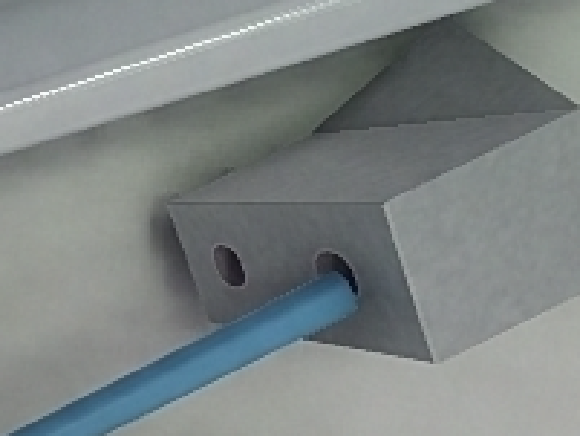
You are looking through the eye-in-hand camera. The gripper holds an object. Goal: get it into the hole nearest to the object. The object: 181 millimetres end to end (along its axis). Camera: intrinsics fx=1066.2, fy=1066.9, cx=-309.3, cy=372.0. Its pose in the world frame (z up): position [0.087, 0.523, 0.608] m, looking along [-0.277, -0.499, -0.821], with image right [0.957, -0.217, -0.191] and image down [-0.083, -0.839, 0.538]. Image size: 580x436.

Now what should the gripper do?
Move the object 2.8 mm up in the image and 2.8 mm farther from the camera. Then push it straight in.
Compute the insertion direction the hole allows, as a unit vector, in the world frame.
[0.89, 0.15, -0.43]
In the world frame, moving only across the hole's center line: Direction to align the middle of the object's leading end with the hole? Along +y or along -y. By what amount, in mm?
+y, 0.3 mm
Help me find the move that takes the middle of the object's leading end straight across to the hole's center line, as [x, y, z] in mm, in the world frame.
[-1.8, 0.3, -3.6]
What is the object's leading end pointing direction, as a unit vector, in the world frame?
[0.89, 0.16, -0.43]
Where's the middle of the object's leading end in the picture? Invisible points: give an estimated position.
(342, 291)
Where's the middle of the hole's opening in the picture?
(336, 276)
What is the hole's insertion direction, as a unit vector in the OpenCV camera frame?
[0.90, -0.43, 0.03]
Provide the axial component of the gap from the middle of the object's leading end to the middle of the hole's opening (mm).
2.2 mm
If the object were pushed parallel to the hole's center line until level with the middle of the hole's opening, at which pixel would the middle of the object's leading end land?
(354, 286)
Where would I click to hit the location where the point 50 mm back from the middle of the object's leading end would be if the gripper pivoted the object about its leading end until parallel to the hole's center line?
(77, 420)
